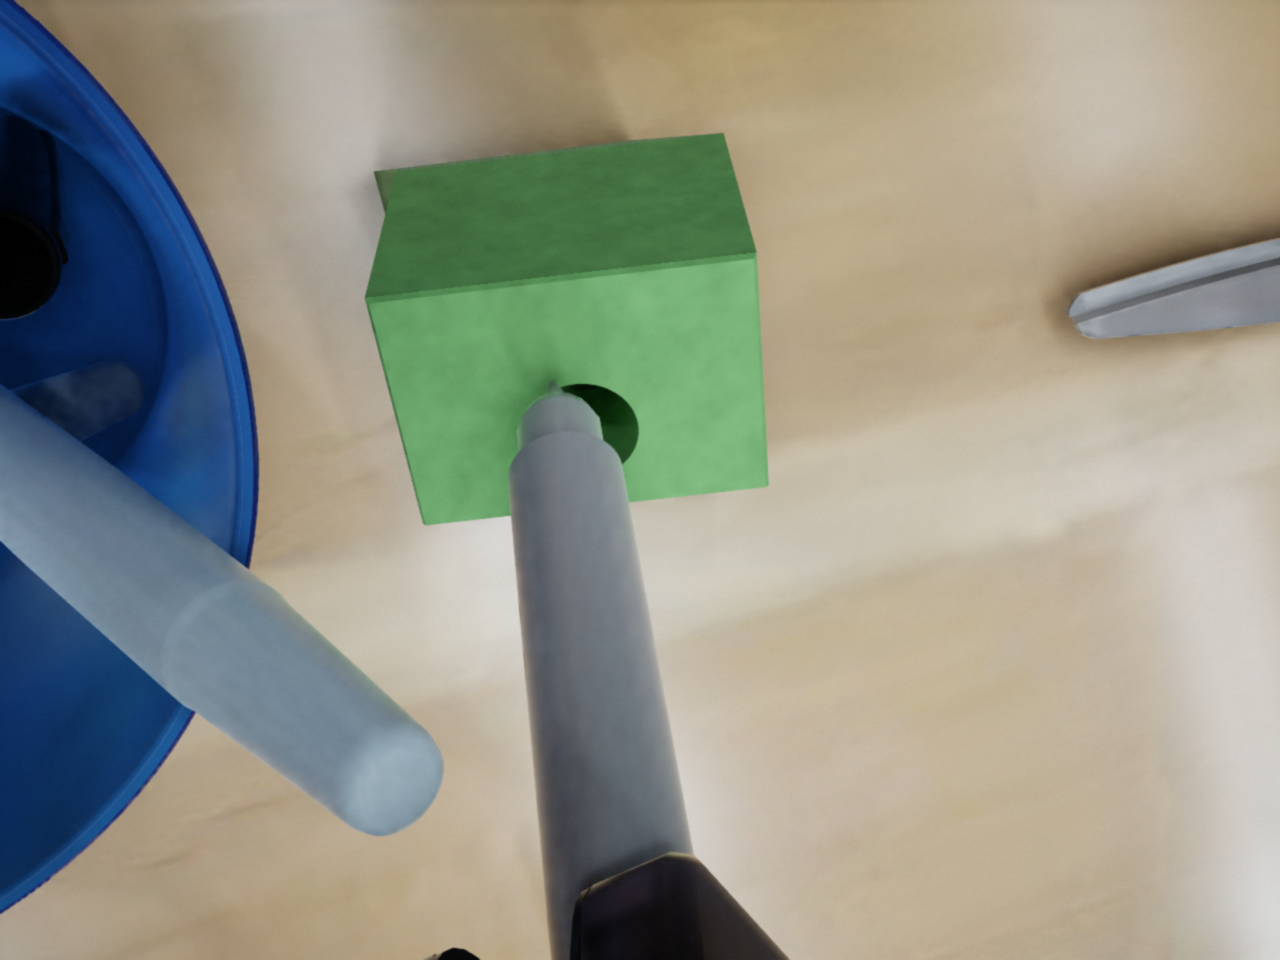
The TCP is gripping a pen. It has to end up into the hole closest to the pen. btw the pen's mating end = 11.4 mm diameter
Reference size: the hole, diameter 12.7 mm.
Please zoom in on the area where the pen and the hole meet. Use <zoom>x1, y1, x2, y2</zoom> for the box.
<zoom>300, 190, 790, 680</zoom>
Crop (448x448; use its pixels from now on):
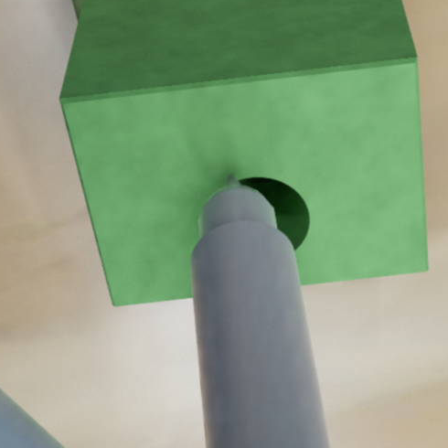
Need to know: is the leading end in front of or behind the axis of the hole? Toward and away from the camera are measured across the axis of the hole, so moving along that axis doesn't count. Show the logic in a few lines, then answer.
Leading end at x=231, y=177, hole at x=257, y=221
Gap along the axis ≈ 0.2 mm
Pushed straight in, it lands at x=231, y=177
Its miss has a component of 44.9 px toward the viewer
Scale that way ≈ 7.02 px/mm
Offset = 44.9 / 7.02 = 6.4 mm
=> in front
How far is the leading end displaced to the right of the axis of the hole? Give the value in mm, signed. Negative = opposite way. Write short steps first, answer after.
Leading end at x=231, y=177, hole at x=257, y=221
Gap along the axis ≈ 0.2 mm
Pushed straight in, it lands at x=231, y=177
Its miss has a component of 25.6 px to the left
Scale that way ≈ 8.38 px/mm
Offset = 25.6 / 8.38 = 3.1 mm
=> -3.1
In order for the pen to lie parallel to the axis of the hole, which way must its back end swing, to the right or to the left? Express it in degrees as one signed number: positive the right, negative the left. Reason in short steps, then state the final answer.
Leading end at x=231, y=177
30 mm back along its center line: x=256, y=360
If it were straight, that would be at x=230, y=342
The difference has a component of 25.3 px to the right
At about 10.22 px/mm, that's 25.3 / 10.22 = 2.5 mm
Its back end leans asin(2.5 / 30) = 5° that way, so its leading end points to the left
=> -5
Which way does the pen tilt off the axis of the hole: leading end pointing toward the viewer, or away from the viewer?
toward
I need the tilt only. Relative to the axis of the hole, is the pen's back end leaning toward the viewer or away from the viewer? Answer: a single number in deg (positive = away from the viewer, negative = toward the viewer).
5
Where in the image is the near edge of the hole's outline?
x=257, y=177
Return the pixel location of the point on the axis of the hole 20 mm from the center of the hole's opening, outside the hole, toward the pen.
x=260, y=326
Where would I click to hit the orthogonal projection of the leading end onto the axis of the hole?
x=257, y=222
